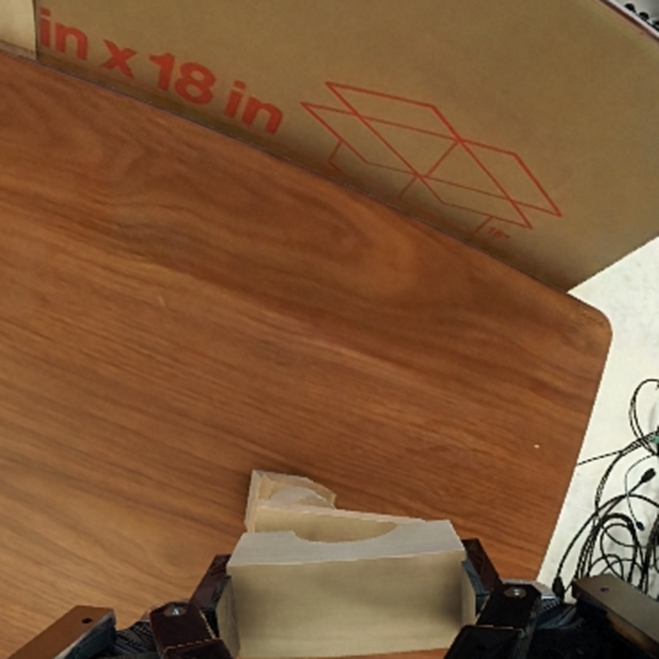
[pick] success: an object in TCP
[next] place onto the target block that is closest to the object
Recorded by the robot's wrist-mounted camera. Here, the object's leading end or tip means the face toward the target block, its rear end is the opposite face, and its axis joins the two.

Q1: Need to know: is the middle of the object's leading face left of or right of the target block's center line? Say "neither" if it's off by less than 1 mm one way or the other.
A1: Left
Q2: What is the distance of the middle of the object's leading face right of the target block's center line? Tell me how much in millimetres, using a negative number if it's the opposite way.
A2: -1.7
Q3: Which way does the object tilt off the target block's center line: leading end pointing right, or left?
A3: Right
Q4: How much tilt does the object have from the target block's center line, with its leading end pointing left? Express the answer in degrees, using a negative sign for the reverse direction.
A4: -15.3
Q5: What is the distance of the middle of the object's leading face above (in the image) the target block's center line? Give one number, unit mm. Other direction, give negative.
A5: -0.1
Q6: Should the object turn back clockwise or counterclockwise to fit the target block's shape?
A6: clockwise
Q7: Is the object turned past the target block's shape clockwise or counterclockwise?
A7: counterclockwise
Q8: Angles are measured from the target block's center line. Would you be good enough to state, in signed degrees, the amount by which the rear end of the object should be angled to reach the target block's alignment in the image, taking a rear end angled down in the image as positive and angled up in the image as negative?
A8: -4.8°
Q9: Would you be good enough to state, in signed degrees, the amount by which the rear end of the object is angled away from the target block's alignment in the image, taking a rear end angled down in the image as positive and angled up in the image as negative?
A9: +4.8°
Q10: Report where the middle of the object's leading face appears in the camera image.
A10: [348, 571]
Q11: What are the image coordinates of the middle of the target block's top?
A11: [344, 560]
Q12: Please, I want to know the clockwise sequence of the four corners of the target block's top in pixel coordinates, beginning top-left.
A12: [256, 504], [438, 525], [423, 608], [242, 594]
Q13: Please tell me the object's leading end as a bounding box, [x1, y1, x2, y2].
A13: [242, 518, 451, 616]
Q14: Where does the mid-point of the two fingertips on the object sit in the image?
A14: [348, 573]
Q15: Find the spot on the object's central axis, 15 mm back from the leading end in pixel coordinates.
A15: [348, 590]
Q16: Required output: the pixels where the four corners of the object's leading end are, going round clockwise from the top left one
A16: [242, 532], [448, 518], [451, 604], [252, 616]
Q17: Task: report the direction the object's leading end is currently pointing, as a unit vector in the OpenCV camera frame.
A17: [0.01, -0.02, 1.00]
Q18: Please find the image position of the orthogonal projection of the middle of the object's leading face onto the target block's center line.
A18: [354, 570]
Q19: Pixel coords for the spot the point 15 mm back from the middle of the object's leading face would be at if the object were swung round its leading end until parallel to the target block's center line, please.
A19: [363, 585]
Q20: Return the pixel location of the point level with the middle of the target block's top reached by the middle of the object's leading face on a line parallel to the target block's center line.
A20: [339, 561]
